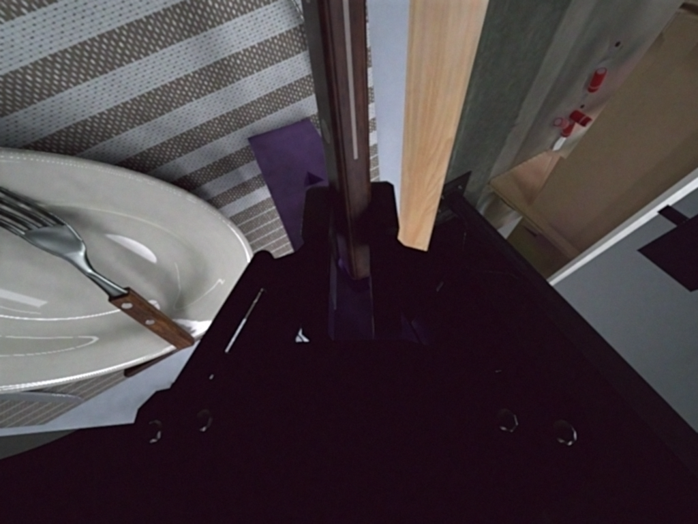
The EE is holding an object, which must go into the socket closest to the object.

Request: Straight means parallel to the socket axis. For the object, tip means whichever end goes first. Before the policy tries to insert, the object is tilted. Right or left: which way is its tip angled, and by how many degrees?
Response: Right, 2 degrees

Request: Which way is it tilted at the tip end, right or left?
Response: right

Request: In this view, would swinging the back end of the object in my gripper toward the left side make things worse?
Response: Yes

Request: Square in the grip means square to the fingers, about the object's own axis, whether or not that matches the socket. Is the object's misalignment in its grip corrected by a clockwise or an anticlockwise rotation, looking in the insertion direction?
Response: Clockwise

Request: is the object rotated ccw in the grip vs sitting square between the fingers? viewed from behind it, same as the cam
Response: yes

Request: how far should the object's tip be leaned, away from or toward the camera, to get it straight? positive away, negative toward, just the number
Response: +8°

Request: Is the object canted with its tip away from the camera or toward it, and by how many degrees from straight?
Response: Tip toward the camera, 8°

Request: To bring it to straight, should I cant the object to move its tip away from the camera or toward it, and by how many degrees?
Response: Tip away from the camera, 8°

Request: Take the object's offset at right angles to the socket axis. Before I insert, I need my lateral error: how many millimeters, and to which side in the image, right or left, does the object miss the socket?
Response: 1.6 mm, left

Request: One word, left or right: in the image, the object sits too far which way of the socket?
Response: left
